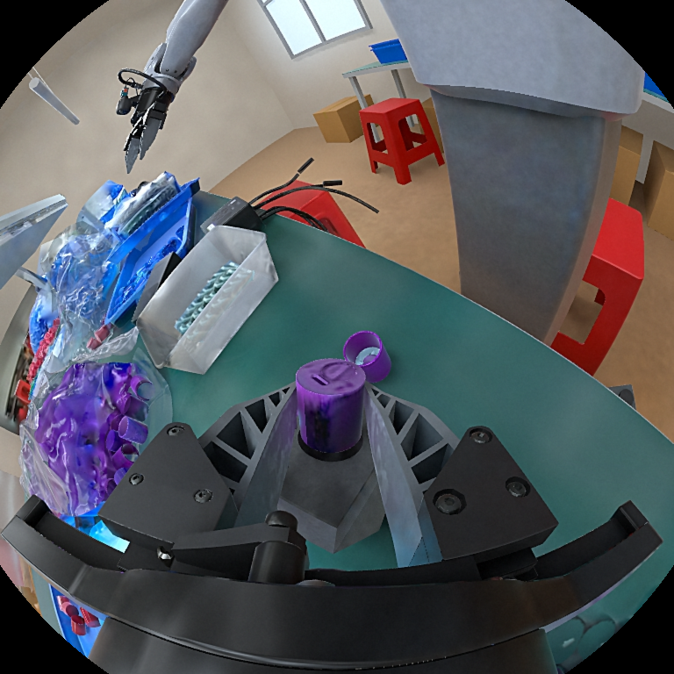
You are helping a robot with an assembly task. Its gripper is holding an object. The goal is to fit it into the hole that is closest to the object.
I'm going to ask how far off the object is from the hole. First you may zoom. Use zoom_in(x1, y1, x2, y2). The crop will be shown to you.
zoom_in(260, 340, 400, 480)
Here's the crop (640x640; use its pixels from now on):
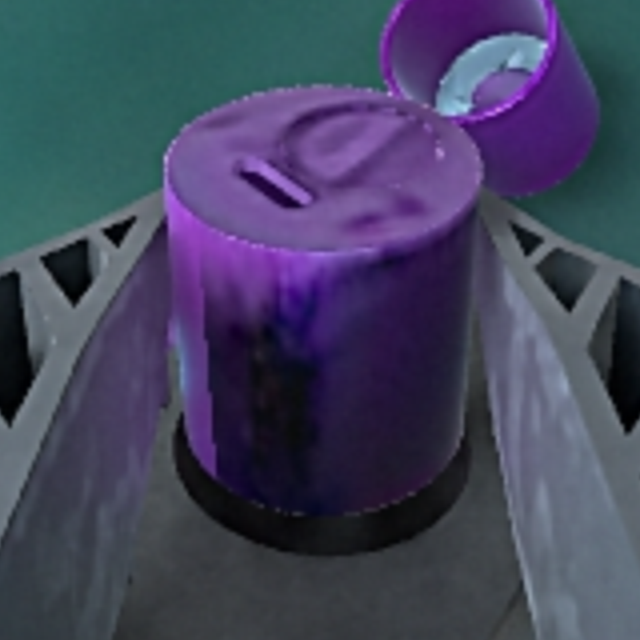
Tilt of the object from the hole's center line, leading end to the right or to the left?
right
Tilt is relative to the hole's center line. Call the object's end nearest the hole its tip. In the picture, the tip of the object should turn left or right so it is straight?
left
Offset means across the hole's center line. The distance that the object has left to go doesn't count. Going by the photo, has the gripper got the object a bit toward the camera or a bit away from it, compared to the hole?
A bit away from the camera, 2.4 mm.
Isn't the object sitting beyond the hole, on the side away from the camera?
Yes
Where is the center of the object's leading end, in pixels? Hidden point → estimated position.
(324, 417)
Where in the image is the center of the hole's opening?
(322, 445)
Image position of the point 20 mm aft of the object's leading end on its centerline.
(323, 255)
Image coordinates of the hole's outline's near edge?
(315, 556)
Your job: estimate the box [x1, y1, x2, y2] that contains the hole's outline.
[173, 351, 470, 556]
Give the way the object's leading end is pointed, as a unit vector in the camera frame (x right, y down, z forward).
[-0.01, 0.91, 0.40]
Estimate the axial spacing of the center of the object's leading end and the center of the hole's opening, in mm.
1.6
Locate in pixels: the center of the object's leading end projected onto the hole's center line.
(323, 433)
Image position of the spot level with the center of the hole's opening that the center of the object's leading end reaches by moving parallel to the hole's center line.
(324, 429)
